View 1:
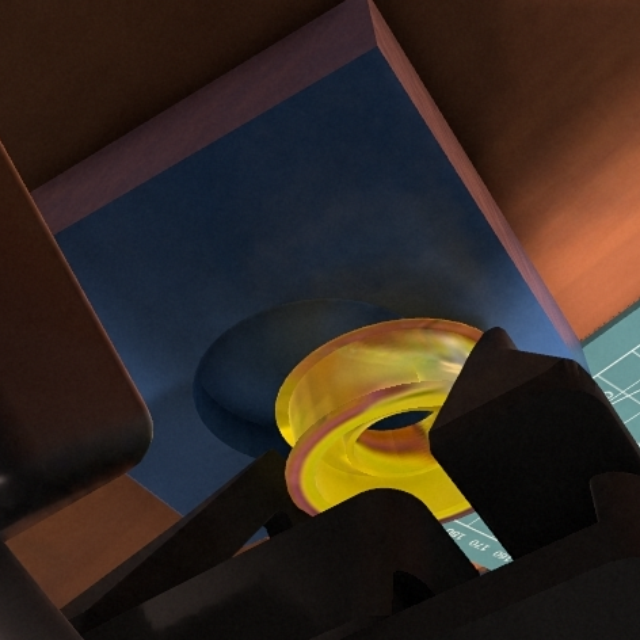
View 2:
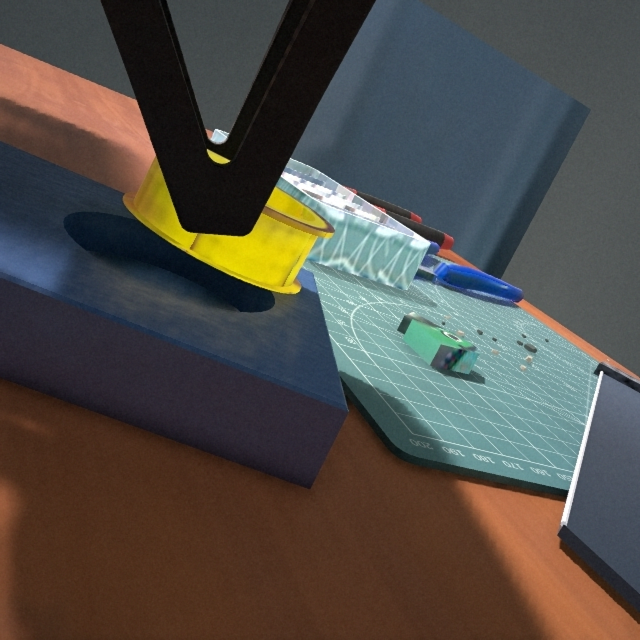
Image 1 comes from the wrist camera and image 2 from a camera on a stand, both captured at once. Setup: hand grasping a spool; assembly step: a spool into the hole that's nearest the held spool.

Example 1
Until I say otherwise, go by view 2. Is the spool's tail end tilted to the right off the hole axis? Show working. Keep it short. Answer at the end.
Leading end at (214, 242)
10 mm back along its center line: (233, 207)
If it were straight, that would be at (230, 205)
The difference has a component of 3.6 px to the right
At about 4.14 px/mm, that's 3.6 / 4.14 = 0.9 mm
Its tail end leans asin(0.9 / 10) = 5° that way, so its leading end points to the left
Answer: yes
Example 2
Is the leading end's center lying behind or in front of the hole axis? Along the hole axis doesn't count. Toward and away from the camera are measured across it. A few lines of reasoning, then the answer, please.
View 2: leading end at (214, 242), hole at (173, 259)
View 1: leading end at (394, 399), hole at (318, 389)
Let g be the gap along the axis, d the offset away from view 2's camera, and s the offset to the right in view 2
s ≈ 7.3 mm
In view 2 it looks 7.7 mm out along the axis: 0.97 g + 0.26 d - 0.01 s = 7.7
In view 1 it looks 15.2 mm across the axis (right is positive): 0.89 d + 0.45 s = 15.2
Solving: g = 4.4 mm, d = 13.4 mm
Answer: behind
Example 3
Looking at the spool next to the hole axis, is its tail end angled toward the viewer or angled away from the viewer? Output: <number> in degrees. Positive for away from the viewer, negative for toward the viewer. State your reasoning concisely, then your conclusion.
If it were straight, the spool would be seen about 77° from end-on
It's seen about 79° from end-on
Its tail end leans 79 - 77 = 2° away from the viewer, so its leading end points toward the viewer
Answer: 2
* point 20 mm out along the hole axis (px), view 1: (326, 466)
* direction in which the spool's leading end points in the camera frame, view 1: [-0.15, -0.80, 0.58]
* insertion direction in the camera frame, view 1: [-0.09, -0.77, 0.63]
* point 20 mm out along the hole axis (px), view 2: (206, 179)
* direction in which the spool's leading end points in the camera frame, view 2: [-0.49, 0.84, 0.22]
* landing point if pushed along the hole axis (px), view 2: (207, 258)
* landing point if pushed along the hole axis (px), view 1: (391, 383)
